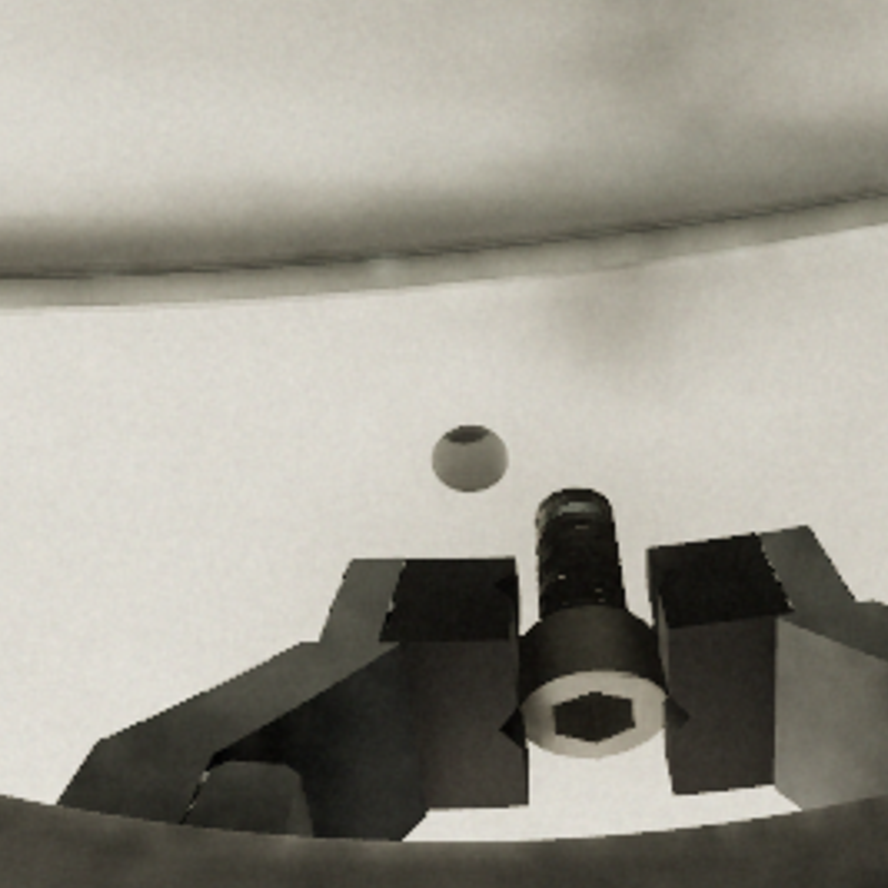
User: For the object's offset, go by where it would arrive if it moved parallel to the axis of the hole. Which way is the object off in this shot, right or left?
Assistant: It's off to the right.
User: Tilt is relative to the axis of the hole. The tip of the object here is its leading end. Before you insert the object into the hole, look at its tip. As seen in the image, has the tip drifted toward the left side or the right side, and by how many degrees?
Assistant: The right side, 7.0 degrees
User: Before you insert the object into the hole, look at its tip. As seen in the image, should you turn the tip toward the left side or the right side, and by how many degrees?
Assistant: The left side, 7.0 degrees
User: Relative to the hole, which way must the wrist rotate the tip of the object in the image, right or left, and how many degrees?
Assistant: Left, 7.0 degrees
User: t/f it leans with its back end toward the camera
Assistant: false
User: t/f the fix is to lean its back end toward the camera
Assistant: true
